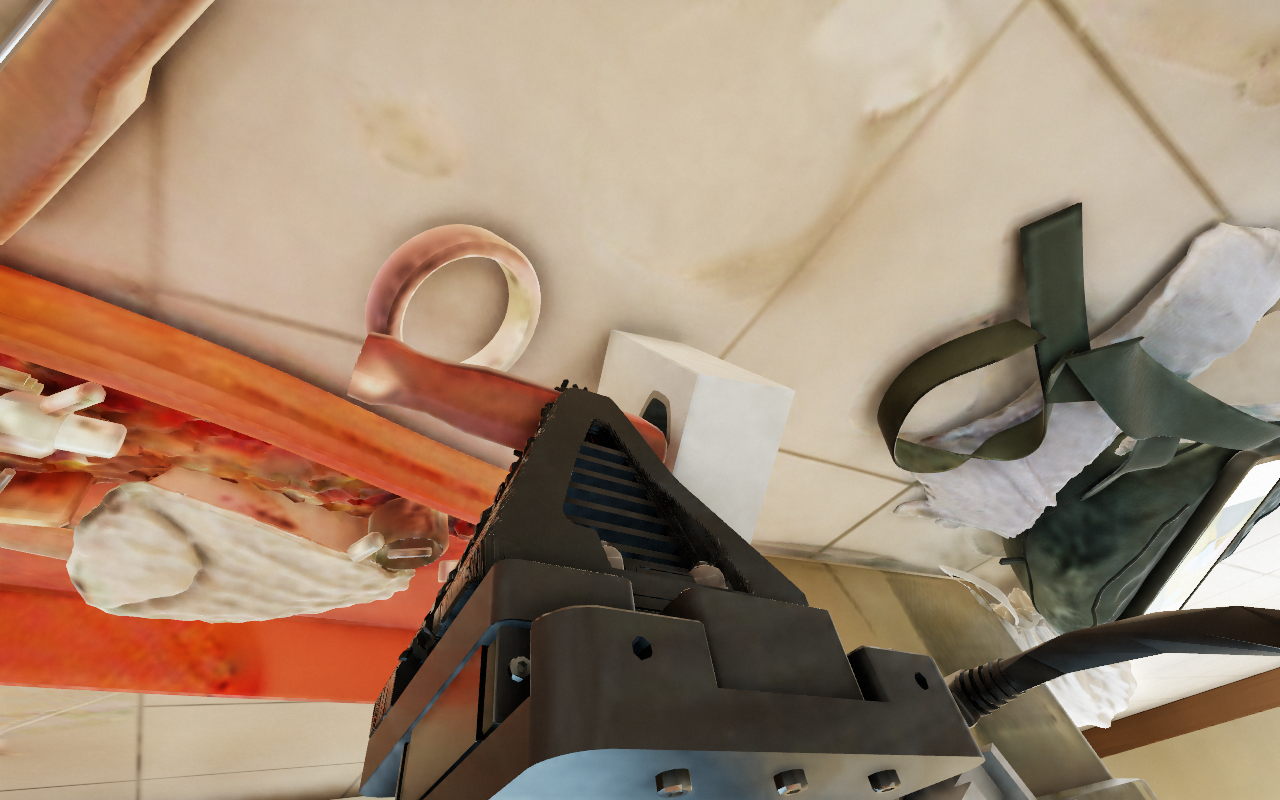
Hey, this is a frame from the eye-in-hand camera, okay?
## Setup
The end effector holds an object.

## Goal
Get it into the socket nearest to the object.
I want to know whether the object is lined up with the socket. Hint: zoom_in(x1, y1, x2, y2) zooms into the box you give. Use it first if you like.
zoom_in(400, 280, 750, 630)
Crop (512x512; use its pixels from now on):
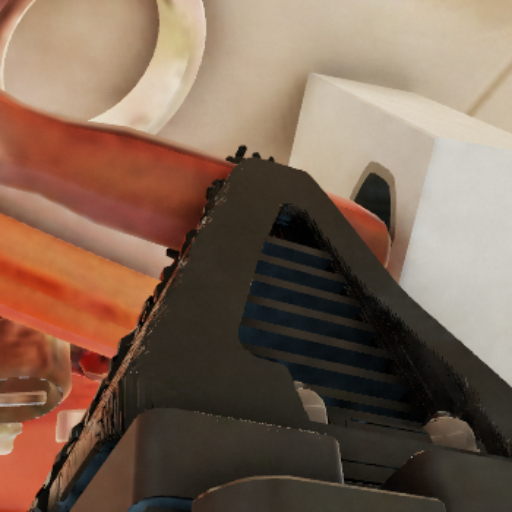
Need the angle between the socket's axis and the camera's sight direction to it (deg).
65°
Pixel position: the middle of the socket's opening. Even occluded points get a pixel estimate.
(369, 219)
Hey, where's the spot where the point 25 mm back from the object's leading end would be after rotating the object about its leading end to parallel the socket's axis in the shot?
(264, 246)
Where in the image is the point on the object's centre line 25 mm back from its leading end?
(269, 223)
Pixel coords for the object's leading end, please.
(380, 258)
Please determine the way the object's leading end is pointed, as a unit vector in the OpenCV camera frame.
[0.87, 0.31, 0.39]
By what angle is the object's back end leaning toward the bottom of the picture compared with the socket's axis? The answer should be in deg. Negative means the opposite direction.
-10
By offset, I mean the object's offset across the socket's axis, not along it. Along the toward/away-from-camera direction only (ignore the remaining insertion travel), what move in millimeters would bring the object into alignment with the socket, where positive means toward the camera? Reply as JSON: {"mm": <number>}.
{"mm": -9.7}
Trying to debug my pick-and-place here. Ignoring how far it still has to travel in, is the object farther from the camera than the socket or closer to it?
Closer
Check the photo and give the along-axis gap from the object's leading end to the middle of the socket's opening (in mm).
1.3 mm
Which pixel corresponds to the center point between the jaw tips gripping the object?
(251, 199)
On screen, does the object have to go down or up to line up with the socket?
Up
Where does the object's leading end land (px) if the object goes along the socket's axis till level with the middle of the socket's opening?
(385, 258)
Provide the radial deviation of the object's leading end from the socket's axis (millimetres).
12.5 mm
